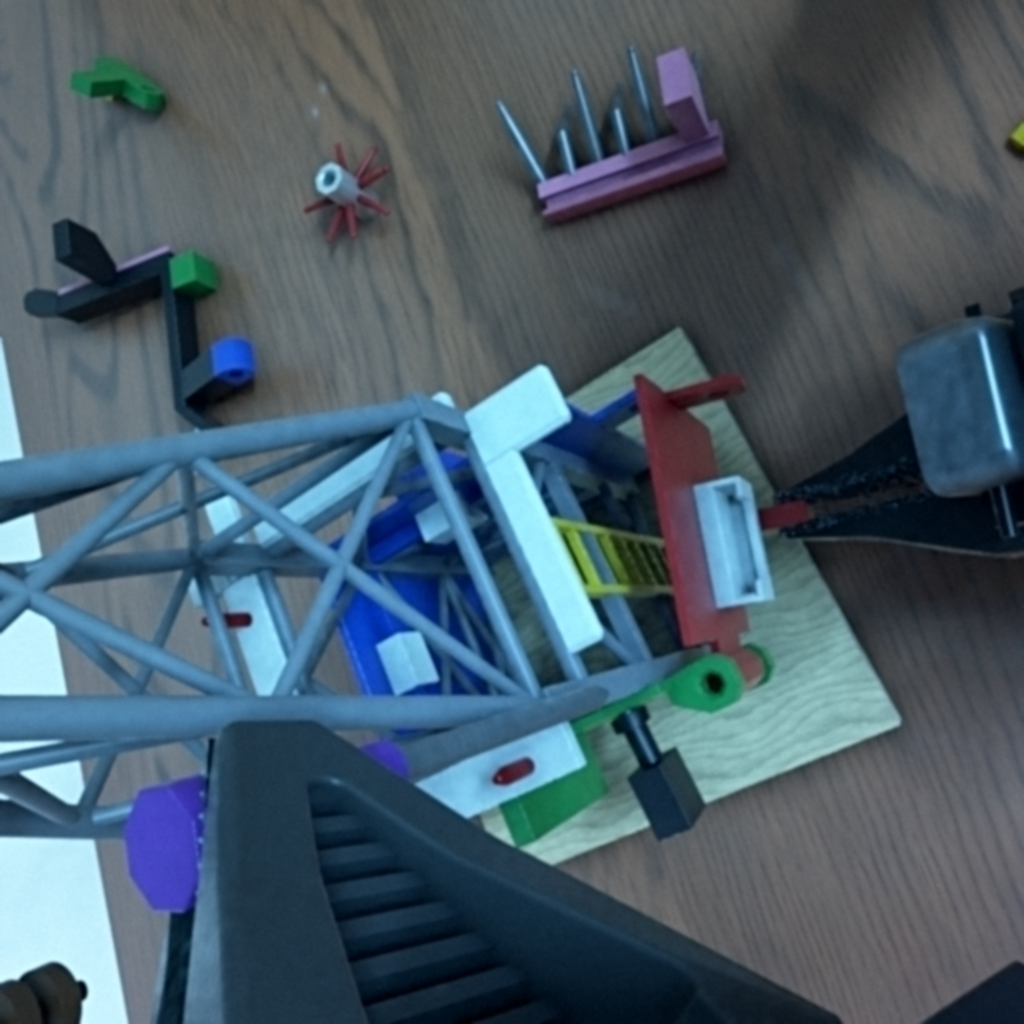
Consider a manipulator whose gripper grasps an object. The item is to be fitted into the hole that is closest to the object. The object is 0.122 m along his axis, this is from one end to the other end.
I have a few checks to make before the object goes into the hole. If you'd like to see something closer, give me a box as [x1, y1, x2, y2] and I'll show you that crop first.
[490, 540, 750, 800]
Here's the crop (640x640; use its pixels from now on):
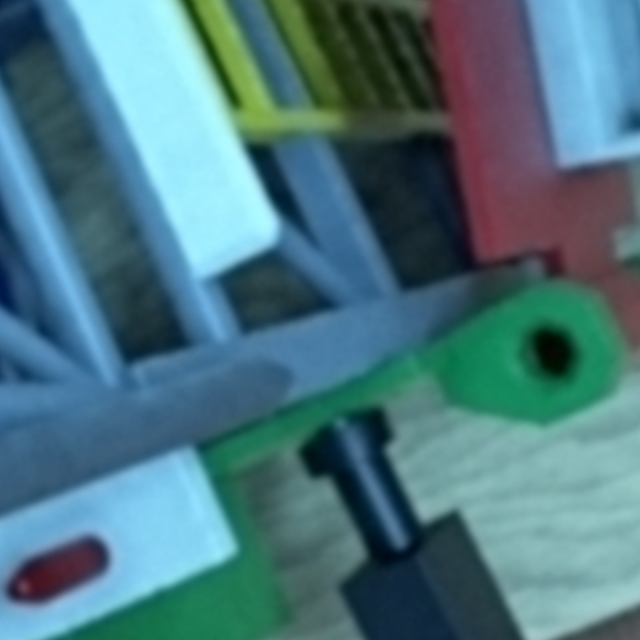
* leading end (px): (285, 377)
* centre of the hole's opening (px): (543, 355)
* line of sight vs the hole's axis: 13.9°
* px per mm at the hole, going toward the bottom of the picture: 8.1
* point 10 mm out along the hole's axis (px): (524, 364)
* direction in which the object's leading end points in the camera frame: [0.55, 0.02, 0.83]
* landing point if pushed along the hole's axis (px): (452, 321)
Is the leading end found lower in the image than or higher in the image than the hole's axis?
higher
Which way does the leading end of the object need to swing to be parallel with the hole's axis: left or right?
left
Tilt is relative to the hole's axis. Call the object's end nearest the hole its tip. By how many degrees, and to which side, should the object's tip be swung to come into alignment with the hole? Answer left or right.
7.8 degrees, left
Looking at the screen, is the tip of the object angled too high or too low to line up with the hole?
Too high
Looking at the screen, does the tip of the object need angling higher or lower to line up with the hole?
Lower
